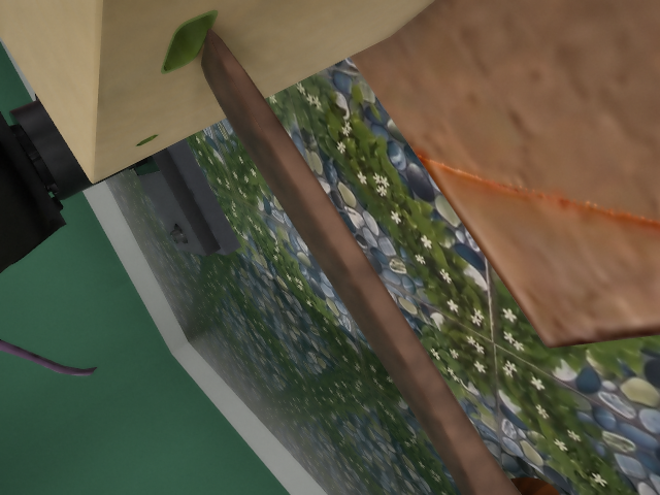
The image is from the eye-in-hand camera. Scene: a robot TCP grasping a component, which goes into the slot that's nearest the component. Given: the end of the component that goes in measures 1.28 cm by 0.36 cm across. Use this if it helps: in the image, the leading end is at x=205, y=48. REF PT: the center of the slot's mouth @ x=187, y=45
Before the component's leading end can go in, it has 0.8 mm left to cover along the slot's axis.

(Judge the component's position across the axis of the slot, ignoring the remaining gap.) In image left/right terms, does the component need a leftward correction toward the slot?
Yes
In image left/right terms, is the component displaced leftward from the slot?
No
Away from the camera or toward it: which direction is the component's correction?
Toward the camera.
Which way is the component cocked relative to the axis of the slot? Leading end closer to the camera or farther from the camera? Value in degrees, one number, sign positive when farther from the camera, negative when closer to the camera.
-0.3
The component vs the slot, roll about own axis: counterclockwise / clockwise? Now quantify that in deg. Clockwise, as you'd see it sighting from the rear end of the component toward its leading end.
7.8° counterclockwise
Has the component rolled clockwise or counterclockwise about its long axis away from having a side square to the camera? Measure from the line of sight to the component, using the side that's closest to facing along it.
clockwise
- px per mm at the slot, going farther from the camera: 2.4
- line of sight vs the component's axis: 76.9°
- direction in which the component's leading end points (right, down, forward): [-0.53, -0.83, -0.16]
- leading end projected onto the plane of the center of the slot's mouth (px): x=201, y=41
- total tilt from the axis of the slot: 3.2°
